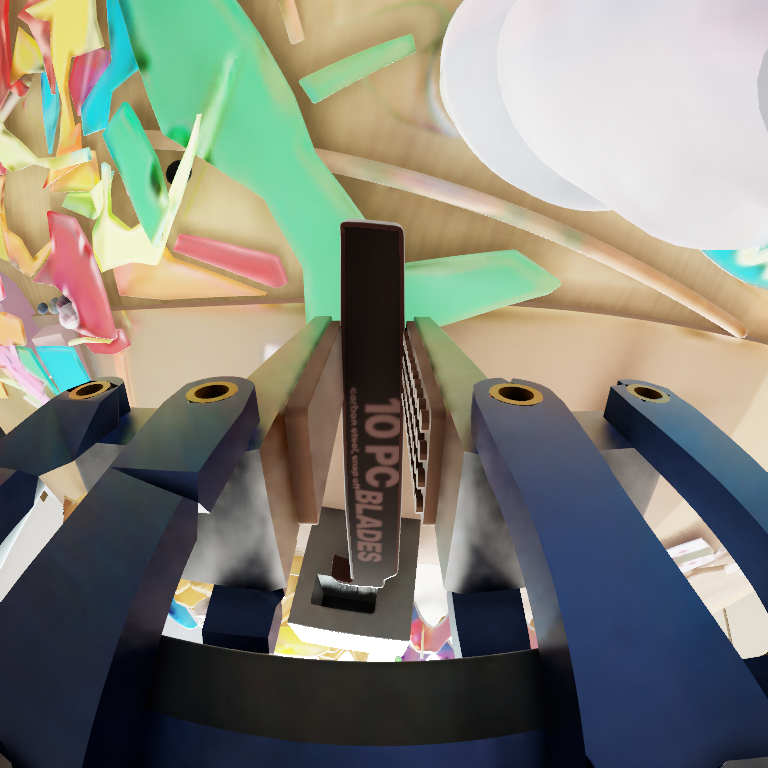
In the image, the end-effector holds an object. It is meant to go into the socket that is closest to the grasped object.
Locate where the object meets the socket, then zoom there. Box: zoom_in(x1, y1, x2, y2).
zoom_in(150, 310, 490, 650)
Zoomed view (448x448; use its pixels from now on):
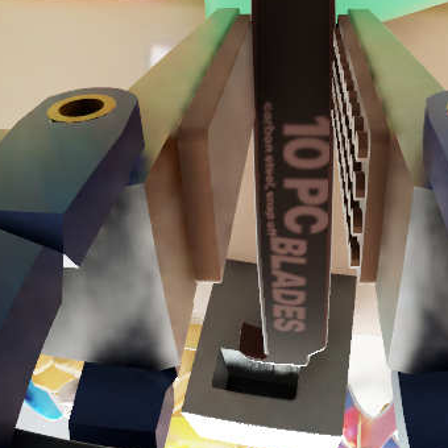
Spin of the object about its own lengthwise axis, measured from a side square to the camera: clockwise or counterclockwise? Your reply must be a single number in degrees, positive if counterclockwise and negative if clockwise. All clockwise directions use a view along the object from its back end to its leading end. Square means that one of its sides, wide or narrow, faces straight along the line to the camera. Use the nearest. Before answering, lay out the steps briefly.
Across its leading end, its midline runs from (259, 350) to (308, 352)
Square to the camera, that would run from (259, 351) to (308, 350)
So it's rolled about 3° clockwise
Final answer: -3
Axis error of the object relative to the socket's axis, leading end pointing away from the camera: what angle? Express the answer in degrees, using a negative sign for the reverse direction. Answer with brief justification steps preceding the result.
If it were straight, the object would be seen about 20° from end-on
It's seen about 35° from end-on
Its back end leans 35 - 20 = 15° away from the camera, so its leading end points towards the camera
Final answer: -15
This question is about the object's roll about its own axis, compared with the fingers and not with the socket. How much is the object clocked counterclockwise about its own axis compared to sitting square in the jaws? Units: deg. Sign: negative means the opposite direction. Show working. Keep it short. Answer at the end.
Across its leading end, its midline runs from (259, 350) to (308, 352)
Square in the fingers, that would run from (259, 350) to (308, 351)
So it's rolled about 1° clockwise
Final answer: -1
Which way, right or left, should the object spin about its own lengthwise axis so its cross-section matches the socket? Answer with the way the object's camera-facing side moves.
Left
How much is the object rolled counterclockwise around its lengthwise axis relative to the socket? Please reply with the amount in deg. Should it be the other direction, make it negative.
6
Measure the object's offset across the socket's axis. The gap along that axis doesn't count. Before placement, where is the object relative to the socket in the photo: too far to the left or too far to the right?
It's too far to the right.
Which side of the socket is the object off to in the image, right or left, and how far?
Right, 9.7 mm
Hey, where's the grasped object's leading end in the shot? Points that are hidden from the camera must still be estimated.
(284, 351)
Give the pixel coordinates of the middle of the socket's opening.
(256, 374)
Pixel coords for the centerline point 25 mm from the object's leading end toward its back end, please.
(282, 301)
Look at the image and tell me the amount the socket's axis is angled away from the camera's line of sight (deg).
18
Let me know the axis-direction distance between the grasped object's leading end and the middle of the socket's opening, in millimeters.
23.9
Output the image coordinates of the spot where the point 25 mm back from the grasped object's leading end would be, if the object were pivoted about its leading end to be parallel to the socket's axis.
(283, 320)
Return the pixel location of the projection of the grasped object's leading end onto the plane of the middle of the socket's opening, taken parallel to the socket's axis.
(284, 374)
